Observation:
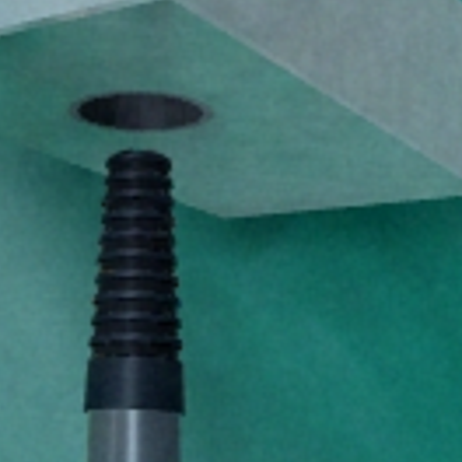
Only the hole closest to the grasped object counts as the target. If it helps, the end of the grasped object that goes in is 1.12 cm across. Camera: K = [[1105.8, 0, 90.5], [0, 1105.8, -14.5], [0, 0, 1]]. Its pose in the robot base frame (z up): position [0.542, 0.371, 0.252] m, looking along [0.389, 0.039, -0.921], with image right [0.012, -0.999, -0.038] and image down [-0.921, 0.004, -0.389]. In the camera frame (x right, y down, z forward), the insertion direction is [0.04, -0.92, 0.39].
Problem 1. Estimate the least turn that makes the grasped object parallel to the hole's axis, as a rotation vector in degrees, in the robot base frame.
[0, -3, 0]
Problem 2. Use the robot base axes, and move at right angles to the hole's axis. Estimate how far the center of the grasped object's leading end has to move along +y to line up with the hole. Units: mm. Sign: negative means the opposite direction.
0
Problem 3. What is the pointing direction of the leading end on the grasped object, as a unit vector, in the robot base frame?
[1.00, -0.02, -0.04]
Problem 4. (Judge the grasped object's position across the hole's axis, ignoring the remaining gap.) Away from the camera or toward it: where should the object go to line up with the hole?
Away from it
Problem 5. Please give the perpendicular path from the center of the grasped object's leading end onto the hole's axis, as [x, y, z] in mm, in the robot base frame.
[0.0, 0.0, -6.8]
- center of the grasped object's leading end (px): (139, 155)
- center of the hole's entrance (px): (140, 112)
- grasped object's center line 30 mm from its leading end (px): (134, 404)
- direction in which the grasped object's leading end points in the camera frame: [0.04, -0.90, 0.43]
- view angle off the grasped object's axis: 73 deg
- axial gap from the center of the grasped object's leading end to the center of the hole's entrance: 8 mm
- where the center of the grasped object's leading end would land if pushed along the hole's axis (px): (140, 98)
